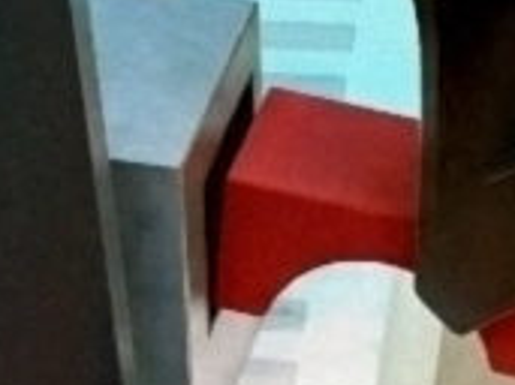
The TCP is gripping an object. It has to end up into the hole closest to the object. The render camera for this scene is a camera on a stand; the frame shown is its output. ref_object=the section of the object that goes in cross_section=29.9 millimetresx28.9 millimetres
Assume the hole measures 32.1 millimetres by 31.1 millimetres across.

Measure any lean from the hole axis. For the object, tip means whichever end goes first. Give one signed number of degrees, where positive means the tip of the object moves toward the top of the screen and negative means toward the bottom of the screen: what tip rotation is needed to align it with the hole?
-5

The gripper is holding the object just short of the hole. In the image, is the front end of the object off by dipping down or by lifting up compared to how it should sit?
up

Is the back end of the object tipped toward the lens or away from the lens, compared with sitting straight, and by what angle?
Away from the lens, 3°

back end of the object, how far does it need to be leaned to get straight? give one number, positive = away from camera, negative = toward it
-3°

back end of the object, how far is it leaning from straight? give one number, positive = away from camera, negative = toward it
+3°

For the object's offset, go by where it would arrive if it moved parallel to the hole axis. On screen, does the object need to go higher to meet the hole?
No

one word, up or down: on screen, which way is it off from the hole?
up
